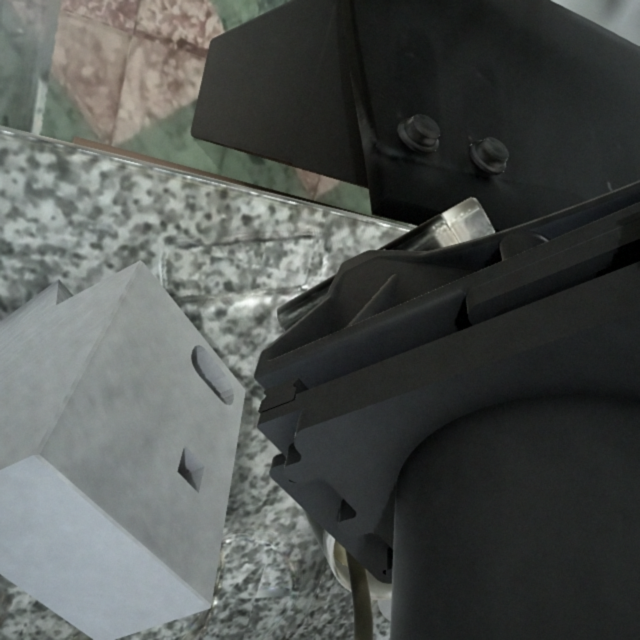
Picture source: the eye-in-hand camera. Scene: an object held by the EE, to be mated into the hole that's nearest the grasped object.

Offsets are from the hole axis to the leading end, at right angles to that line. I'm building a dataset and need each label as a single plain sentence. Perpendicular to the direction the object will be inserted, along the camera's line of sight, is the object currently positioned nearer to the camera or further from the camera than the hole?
It is positioned further from the camera.
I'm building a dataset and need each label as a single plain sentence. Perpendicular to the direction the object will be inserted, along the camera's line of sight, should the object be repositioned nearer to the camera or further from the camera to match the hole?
It should be repositioned nearer to the camera.
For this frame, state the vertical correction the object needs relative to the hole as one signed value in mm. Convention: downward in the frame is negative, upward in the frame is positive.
-1.8 mm
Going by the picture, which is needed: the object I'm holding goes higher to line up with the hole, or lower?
lower
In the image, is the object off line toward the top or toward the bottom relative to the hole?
Toward the top
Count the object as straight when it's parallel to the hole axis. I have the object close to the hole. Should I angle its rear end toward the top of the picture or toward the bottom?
Bottom
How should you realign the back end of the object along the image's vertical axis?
Tilt it down
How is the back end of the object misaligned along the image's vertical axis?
Tilted up
